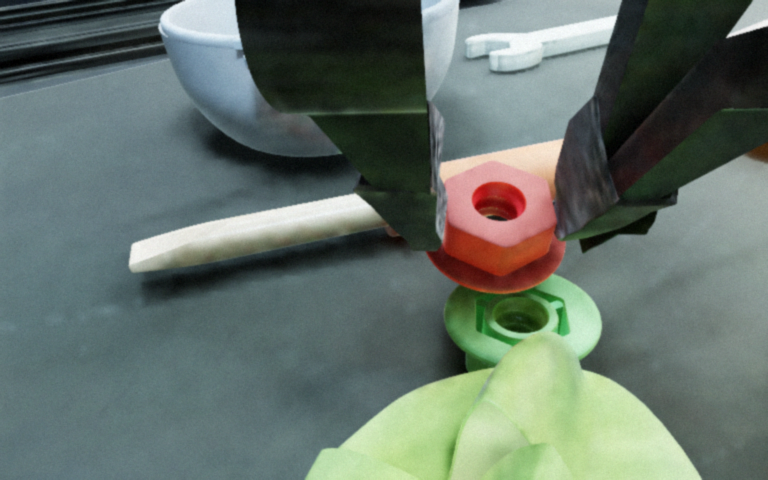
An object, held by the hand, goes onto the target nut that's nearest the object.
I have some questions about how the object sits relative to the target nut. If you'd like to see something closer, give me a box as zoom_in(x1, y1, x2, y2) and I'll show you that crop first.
zoom_in(290, 90, 620, 420)
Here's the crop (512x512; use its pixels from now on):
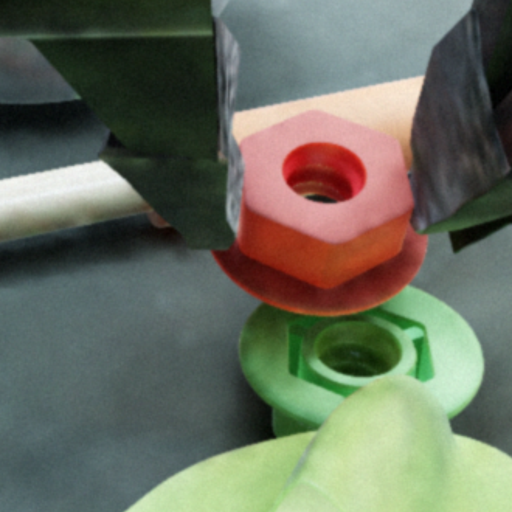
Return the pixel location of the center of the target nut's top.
(358, 342)
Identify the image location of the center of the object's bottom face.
(313, 228)
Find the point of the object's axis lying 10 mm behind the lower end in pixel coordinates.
(321, 185)
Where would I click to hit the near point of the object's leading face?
(302, 317)
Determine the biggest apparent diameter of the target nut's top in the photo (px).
245 px
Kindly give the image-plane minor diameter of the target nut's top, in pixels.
154 px
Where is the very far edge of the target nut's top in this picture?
(359, 272)
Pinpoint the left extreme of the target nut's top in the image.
(238, 333)
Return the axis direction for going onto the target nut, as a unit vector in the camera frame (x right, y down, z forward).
[0.07, 0.84, 0.54]
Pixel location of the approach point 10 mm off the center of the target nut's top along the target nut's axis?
(362, 286)
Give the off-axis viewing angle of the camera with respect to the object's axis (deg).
41 degrees
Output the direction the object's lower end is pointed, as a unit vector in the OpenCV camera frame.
[0.02, 0.64, 0.77]
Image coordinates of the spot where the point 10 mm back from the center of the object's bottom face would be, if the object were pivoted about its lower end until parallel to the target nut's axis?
(315, 172)
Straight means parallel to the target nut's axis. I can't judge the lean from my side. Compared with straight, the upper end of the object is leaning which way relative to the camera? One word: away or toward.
toward
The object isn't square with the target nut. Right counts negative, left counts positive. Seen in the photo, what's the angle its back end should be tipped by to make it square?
6°
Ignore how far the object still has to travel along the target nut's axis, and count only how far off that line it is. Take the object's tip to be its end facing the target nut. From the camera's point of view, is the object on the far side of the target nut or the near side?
The far side
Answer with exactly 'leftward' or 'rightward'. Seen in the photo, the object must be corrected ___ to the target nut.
rightward
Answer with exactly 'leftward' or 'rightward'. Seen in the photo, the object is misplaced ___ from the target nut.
leftward
